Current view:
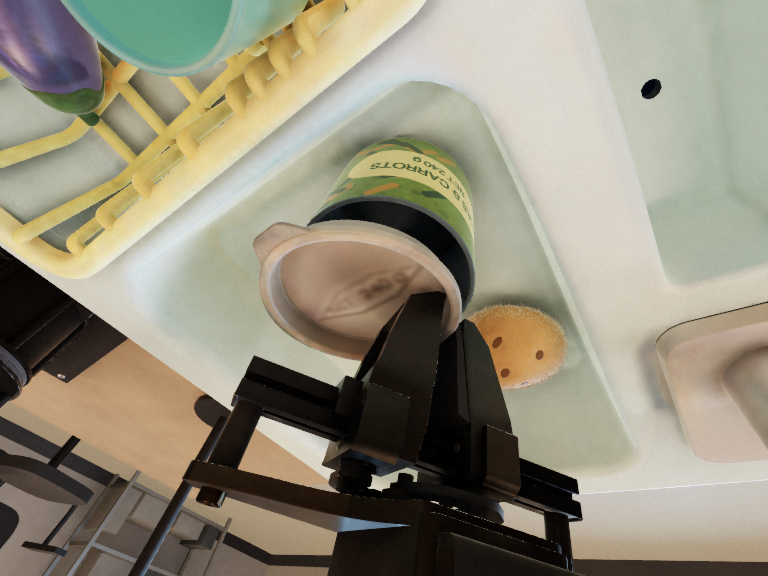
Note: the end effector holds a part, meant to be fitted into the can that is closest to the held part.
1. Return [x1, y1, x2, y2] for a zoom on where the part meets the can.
[120, 110, 520, 510]
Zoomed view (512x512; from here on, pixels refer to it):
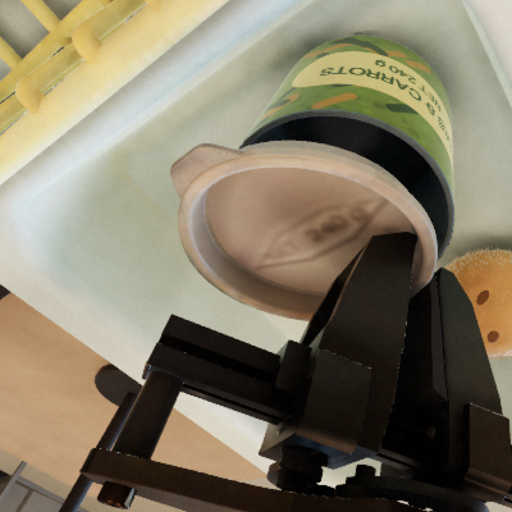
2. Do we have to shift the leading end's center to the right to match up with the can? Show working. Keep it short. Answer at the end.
Leading end at (311, 228), can at (335, 217)
Gap along the axis ≈ 6.7 mm
Pushed straight in, it lands at (316, 213)
Its miss has a component of 19.9 px to the left
Scale that way ≈ 3.65 px/mm
Offset = 19.9 / 3.65 = 5.5 mm
Answer: Yes
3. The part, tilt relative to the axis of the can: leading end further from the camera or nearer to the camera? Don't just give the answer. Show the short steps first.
If it were straight, the part would be seen about 42° from end-on
It's seen about 50° from end-on
Its tail end leans 50 - 42 = 8° further from the camera, so its leading end points nearer to the camera
Answer: Nearer
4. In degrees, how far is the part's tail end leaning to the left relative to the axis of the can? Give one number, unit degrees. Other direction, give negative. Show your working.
Leading end at (311, 228)
10 mm back along its center line: (305, 258)
If it were straight, that would be at (302, 254)
The difference has a component of 4.3 px to the right
At about 4.04 px/mm, that's 4.3 / 4.04 = 1.1 mm
Its tail end leans asin(1.1 / 10) = 6° that way, so its leading end points to the left
Answer: -6
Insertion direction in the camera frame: [0.17, -0.63, 0.76]
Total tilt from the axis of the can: 10°
